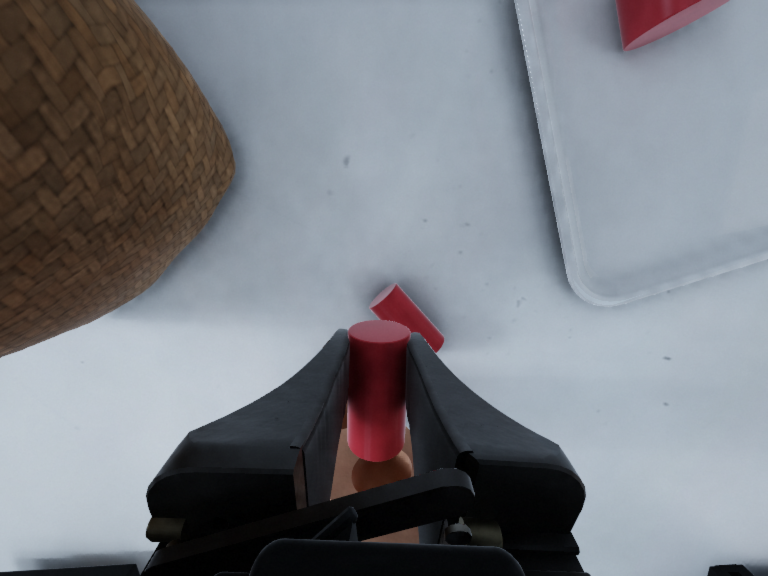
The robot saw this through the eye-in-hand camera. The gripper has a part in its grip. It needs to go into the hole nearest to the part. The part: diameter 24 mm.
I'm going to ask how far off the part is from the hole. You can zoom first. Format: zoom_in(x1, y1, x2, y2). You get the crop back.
zoom_in(220, 276, 520, 576)
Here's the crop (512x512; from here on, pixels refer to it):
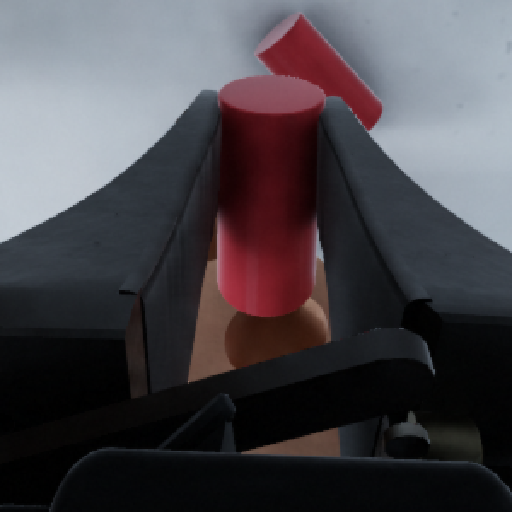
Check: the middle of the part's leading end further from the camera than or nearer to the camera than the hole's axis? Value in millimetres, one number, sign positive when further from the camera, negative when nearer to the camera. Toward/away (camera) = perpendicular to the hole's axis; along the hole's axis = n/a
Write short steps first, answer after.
Leading end at [266, 278], hole at [275, 331]
Gap along the axis ≈ 14.1 mm
Pushed straight in, it lands at [275, 325]
Its miss has a component of 5.7 px further from the camera
Scale that way ≈ 3.26 px/mm
Offset = 5.7 / 3.26 = 1.7 mm
=> +1.7
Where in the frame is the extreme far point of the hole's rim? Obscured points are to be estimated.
[268, 292]
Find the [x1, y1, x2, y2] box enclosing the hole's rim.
[224, 290, 327, 380]
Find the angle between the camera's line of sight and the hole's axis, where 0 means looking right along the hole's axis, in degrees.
45°
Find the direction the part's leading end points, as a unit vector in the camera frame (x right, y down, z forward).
[-0.03, 0.97, 0.23]
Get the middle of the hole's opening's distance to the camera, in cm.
14.6 cm
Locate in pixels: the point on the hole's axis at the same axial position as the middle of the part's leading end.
[266, 284]
